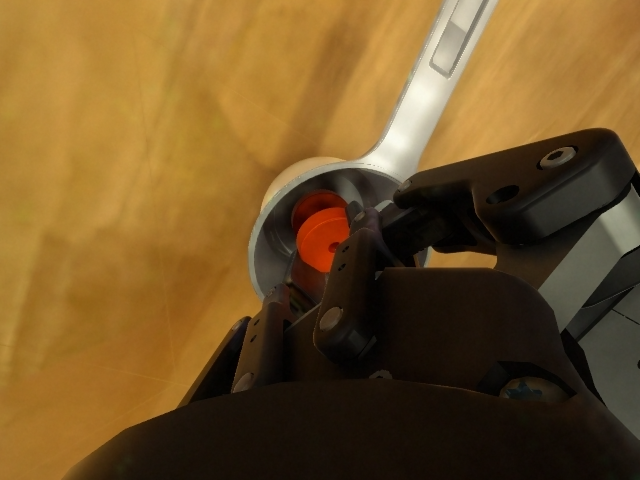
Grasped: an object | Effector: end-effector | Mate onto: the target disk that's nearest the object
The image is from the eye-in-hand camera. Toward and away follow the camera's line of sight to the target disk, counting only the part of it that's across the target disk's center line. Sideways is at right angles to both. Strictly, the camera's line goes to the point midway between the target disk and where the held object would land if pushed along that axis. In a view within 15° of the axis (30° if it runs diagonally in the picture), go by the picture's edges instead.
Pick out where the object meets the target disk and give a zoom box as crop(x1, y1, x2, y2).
crop(270, 150, 390, 270)
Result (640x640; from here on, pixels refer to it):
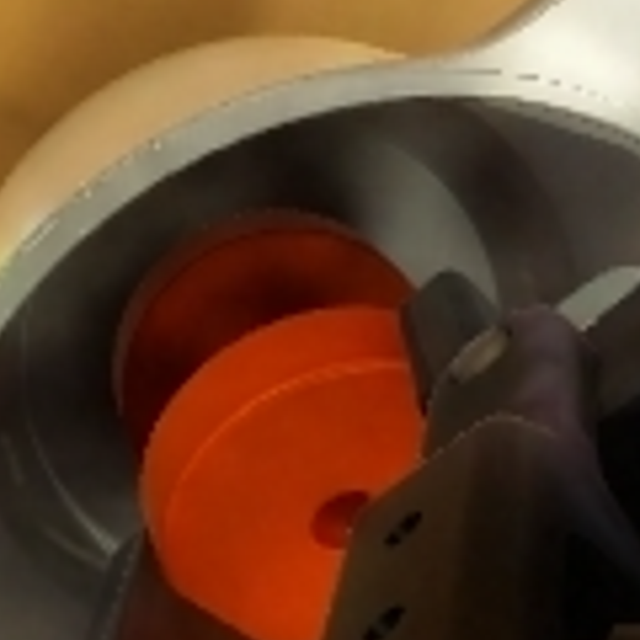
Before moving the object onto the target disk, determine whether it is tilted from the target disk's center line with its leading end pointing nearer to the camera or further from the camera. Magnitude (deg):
nearer, 16°
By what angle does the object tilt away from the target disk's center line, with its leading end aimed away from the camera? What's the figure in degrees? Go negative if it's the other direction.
-16
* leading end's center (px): (316, 457)
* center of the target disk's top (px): (286, 391)
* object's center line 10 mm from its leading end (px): (347, 520)
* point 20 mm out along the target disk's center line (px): (327, 461)
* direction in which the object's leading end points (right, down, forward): [-0.28, -0.62, 0.73]
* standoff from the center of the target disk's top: 18.2 mm
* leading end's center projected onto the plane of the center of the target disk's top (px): (280, 393)
